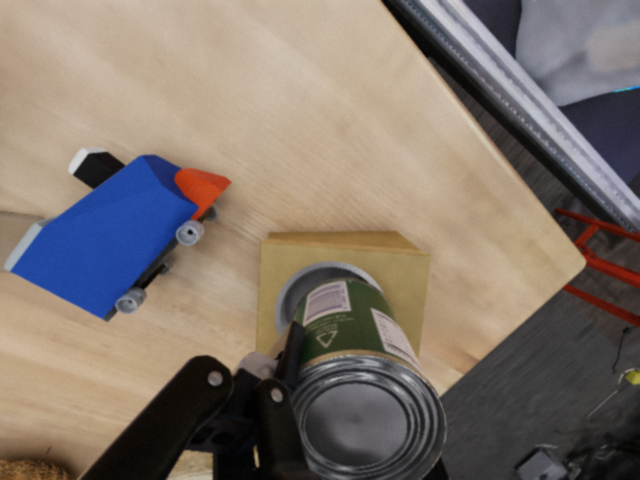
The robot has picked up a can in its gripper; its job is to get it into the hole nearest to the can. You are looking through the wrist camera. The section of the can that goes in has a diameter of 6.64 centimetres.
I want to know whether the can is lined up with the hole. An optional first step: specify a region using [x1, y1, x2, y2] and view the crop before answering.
[240, 230, 490, 480]
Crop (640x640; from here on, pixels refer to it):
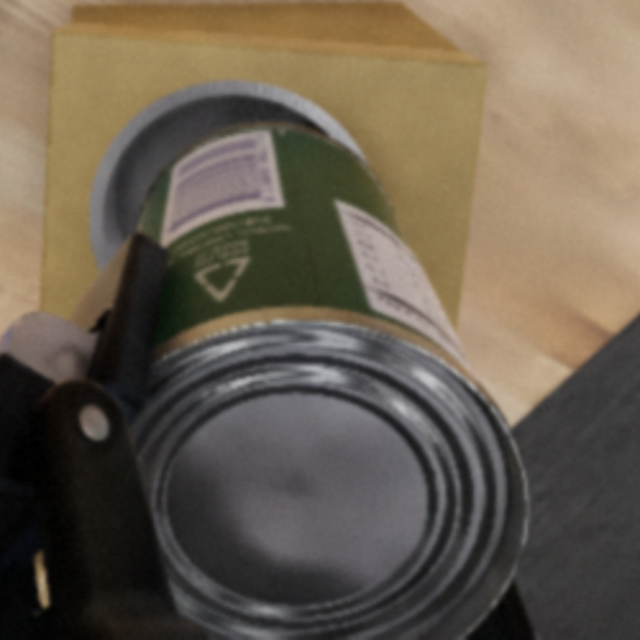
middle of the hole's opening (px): (233, 224)
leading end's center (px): (265, 243)
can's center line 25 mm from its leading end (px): (272, 304)
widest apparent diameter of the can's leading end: 260 px
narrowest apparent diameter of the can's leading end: 234 px
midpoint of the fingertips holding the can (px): (274, 352)
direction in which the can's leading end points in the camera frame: [0.03, -0.22, 0.98]
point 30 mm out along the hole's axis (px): (230, 279)
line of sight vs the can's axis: 31°
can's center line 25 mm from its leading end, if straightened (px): (269, 293)
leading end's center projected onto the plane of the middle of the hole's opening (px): (264, 235)
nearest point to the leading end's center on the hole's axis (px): (232, 231)
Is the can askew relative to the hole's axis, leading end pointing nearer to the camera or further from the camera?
nearer
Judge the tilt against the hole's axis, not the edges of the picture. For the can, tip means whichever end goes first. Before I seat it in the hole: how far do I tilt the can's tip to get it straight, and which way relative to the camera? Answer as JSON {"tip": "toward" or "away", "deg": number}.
{"tip": "away", "deg": 6}
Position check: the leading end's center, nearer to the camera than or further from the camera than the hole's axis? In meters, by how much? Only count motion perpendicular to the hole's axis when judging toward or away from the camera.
0.0032 m further
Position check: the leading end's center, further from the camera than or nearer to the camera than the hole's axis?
further
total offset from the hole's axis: 0.0089 m
